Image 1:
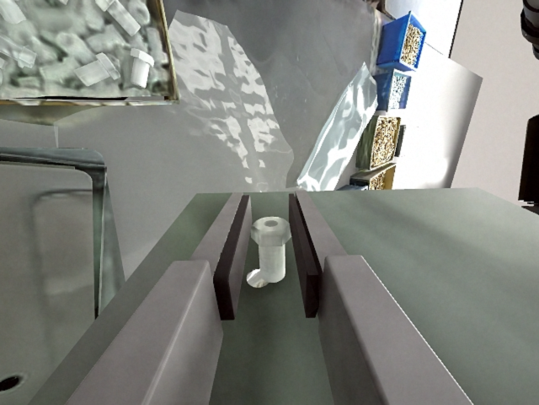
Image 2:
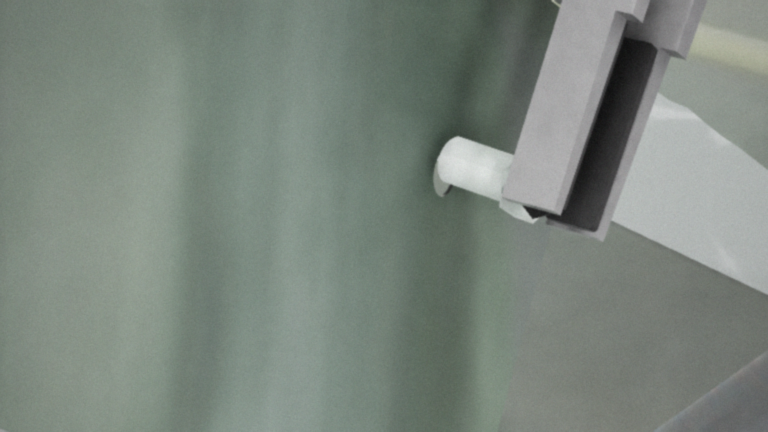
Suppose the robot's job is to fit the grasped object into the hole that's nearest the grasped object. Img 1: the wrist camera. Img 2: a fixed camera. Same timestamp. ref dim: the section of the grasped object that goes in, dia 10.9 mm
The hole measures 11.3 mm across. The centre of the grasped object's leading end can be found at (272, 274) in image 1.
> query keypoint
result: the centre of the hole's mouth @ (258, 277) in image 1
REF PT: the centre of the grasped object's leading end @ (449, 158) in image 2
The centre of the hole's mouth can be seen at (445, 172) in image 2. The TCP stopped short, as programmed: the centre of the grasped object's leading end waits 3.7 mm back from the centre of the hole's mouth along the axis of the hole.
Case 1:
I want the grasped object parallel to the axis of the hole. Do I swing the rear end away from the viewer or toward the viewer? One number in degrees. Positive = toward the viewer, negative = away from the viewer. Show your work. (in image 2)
Leading end at (449, 158)
10 mm back along its center line: (486, 171)
If it were straight, that would be at (488, 164)
The difference has a component of 0.6 px toward the viewer
At about 2.0 px/mm, that's 0.6 / 2.0 = 0.3 mm
Its rear end leans asin(0.3 / 10) = 2° that way, so its leading end points away from the viewer
So: -2
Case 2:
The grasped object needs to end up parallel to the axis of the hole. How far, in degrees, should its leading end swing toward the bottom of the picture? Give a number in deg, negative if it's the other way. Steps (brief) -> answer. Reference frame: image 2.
Leading end at (449, 158)
10 mm back along its center line: (486, 171)
If it were straight, that would be at (488, 164)
The difference has a component of 6.6 px toward the bottom of the picture
At about 4.4 px/mm, that's 6.6 / 4.4 = 1.5 mm
Its rear end leans asin(1.5 / 10) = 9° that way, so its leading end points toward the top of the picture
So: 9
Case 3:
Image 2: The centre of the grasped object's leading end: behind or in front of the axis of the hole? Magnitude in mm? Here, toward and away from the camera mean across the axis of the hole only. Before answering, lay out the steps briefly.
Image 2: leading end at (449, 158), hole at (445, 172)
Image 1: leading end at (272, 274), hole at (258, 277)
Let g be the gap along the axis, d the offset away from image 2's camera, and s the offset downward in image 2
s ≈ -3.3 mm
In image 2 it looks 0.5 mm out along the axis: 0.88 g + 0.47 d = 0.5
In image 1 it looks 6.2 mm across the axis (right is positive): -1.0 d - 0.08 s = 6.2
Solving: g = 3.7 mm, d = -5.9 mm
So: in front, 5.9 mm
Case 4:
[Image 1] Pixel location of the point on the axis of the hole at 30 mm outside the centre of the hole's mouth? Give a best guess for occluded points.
(254, 223)
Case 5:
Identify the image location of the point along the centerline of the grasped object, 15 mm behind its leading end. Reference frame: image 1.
(271, 245)
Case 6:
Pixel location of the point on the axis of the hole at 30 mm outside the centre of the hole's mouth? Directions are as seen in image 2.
(560, 191)
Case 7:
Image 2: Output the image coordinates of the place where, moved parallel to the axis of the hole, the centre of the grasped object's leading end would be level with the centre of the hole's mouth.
(435, 156)
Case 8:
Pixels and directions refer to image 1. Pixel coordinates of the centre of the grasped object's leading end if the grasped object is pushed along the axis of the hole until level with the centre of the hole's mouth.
(272, 280)
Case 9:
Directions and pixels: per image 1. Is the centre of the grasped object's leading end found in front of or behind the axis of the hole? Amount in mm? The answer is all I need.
in front, 2.5 mm
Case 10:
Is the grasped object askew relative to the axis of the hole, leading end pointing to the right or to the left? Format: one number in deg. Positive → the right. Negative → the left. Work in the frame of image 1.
0
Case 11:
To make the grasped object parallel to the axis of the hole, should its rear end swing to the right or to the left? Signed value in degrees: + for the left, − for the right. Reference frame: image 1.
0
